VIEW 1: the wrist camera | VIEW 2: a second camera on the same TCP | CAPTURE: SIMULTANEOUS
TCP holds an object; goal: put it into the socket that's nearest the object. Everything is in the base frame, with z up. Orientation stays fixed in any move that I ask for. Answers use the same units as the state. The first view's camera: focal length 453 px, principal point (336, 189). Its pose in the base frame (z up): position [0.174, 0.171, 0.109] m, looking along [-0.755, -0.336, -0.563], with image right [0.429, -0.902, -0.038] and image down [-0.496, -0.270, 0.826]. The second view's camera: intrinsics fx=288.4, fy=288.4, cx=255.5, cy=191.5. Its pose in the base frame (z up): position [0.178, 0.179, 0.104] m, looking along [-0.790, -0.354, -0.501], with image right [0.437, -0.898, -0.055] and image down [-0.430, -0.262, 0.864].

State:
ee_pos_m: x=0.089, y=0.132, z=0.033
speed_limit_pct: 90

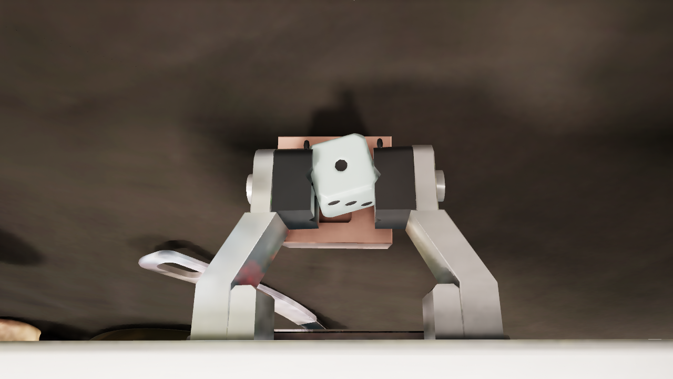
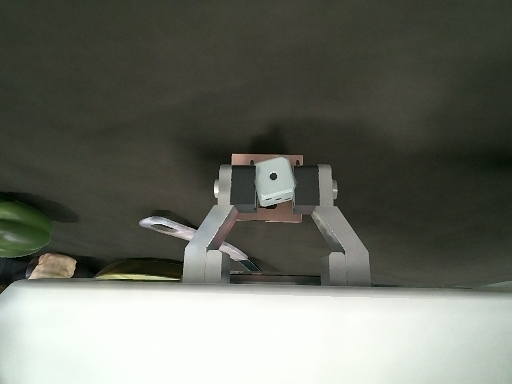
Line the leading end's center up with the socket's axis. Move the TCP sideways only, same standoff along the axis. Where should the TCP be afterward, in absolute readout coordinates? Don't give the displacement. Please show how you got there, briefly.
Now at x=0.089, y=0.132, z=0.033
Move by x=-0.003, y=0.006, z=0.001
x: 0.089 - 0.003 = 0.086
y: 0.132 + 0.006 = 0.138
z: 0.033 + 0.001 = 0.034
So: x=0.086, y=0.138, z=0.034
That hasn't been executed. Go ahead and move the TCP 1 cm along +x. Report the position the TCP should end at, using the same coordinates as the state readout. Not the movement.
x=0.099, y=0.132, z=0.033
